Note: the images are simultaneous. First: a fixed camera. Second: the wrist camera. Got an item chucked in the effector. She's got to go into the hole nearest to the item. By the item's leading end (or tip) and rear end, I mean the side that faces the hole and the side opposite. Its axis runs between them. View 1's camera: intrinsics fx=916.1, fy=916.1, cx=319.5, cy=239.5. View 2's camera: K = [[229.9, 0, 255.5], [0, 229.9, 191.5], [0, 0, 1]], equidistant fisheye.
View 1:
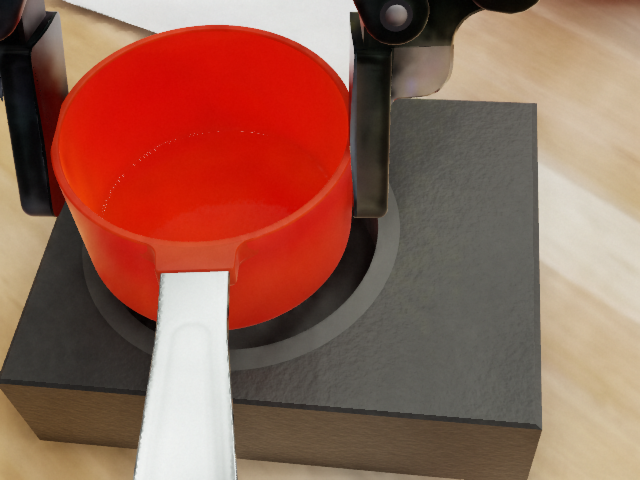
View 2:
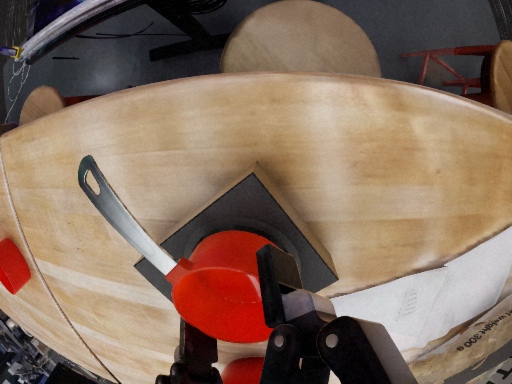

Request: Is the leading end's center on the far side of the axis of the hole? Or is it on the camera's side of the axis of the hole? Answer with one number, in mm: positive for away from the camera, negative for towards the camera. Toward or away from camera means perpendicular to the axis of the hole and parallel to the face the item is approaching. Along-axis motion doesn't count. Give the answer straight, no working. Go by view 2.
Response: -4.3
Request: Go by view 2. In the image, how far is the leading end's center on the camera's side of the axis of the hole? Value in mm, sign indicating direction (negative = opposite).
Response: 4.3
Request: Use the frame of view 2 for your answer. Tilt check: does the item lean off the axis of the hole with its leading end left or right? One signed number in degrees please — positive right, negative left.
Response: 1.1
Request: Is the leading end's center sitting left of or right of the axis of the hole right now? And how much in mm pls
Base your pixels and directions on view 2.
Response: 0.0 mm
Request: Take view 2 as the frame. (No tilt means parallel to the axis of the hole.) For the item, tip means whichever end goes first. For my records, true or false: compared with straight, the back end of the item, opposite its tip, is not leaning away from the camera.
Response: False
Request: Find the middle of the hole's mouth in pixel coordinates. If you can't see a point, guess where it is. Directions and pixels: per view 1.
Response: (240, 228)
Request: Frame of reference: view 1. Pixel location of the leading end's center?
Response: (221, 223)
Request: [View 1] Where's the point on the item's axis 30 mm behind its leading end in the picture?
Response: (205, 134)
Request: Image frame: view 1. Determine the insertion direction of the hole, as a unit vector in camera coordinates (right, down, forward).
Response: [0.07, 0.59, 0.81]
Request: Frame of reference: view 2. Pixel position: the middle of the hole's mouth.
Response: (240, 270)
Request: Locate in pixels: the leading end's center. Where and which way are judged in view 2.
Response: (240, 270)
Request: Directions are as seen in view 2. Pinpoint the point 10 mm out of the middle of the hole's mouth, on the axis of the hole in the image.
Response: (238, 281)
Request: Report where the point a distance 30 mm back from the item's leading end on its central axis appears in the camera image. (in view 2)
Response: (231, 308)
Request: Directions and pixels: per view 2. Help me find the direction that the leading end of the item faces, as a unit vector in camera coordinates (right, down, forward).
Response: [0.11, -0.37, 0.92]
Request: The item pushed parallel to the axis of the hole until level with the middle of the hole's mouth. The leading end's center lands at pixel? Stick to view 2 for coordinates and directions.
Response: (241, 265)
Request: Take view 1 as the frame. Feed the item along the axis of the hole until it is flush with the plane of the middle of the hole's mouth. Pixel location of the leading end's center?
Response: (224, 237)
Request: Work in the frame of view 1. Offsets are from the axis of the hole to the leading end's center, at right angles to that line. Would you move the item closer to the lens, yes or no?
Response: No
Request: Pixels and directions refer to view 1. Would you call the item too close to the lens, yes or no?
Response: Yes
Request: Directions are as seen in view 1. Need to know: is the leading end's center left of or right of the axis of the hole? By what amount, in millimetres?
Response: left, 4.1 mm
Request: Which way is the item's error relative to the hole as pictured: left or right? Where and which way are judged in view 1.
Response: Left
